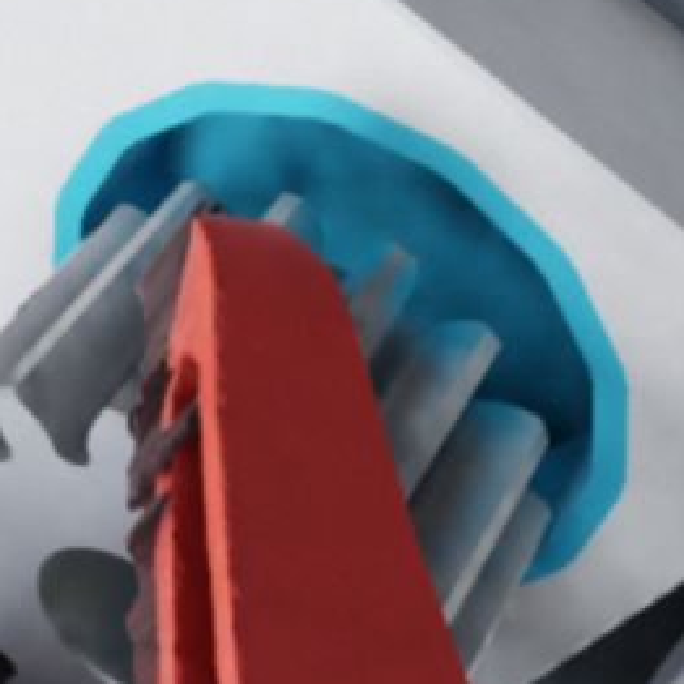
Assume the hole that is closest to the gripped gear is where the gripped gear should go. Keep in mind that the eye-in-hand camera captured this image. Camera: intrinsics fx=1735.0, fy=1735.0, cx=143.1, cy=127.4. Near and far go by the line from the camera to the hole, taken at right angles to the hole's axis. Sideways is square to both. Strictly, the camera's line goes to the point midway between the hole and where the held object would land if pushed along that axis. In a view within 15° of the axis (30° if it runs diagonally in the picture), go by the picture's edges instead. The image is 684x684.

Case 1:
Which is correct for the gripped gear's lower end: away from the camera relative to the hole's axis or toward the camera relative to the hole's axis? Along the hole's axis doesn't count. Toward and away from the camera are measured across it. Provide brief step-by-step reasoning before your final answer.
Leading end at (298, 400), hole at (317, 357)
Gap along the axis ≈ 3.2 mm
Pushed straight in, it lands at (315, 376)
Its miss has a component of 16.7 px away from the camera
Scale that way ≈ 8.59 px/mm
Offset = 16.7 / 8.59 = 1.9 mm
Answer: away
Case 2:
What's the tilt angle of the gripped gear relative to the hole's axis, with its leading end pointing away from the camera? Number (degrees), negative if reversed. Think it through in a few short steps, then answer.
If it were straight, the gripped gear would be seen about 48° from end-on
It's seen about 51° from end-on
Its rear end leans 51 - 48 = 3° away from the camera, so its leading end points toward the camera
Answer: -3
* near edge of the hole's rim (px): (445, 178)
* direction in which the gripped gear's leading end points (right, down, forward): [0.51, -0.53, 0.68]
